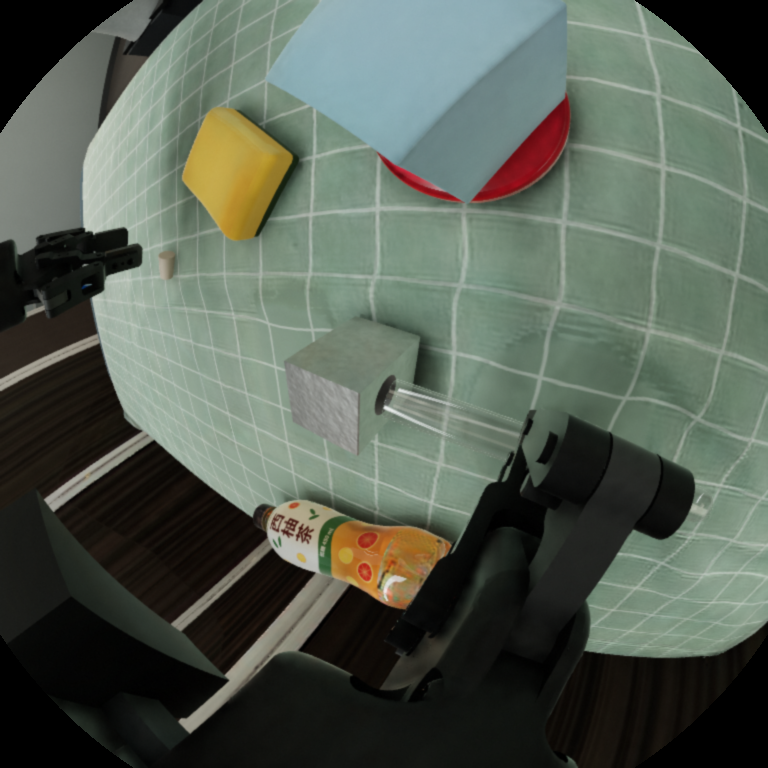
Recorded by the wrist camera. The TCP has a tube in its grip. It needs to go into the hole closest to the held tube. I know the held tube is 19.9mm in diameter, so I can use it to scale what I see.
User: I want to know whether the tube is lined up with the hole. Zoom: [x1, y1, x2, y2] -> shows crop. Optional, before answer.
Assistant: [320, 300, 530, 510]
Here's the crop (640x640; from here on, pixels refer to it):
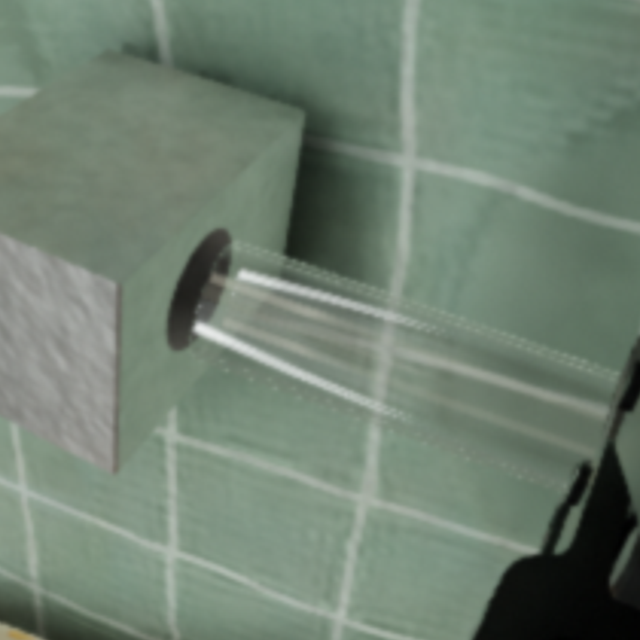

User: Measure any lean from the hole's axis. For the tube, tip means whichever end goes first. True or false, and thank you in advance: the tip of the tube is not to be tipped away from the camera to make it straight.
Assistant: False

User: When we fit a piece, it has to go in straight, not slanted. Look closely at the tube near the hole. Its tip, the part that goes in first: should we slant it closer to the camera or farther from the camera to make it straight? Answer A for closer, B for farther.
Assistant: B

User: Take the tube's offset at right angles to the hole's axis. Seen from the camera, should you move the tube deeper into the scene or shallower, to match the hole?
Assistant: Shallower

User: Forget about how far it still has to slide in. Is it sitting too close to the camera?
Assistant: No

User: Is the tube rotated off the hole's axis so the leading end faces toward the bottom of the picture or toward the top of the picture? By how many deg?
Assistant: Down, 2 degrees
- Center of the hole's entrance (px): (200, 290)
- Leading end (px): (215, 299)
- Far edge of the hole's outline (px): (220, 298)
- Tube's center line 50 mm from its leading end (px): (514, 406)
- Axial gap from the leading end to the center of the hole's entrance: 2.0 mm
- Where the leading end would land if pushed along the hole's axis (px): (204, 294)
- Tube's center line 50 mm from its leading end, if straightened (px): (510, 419)
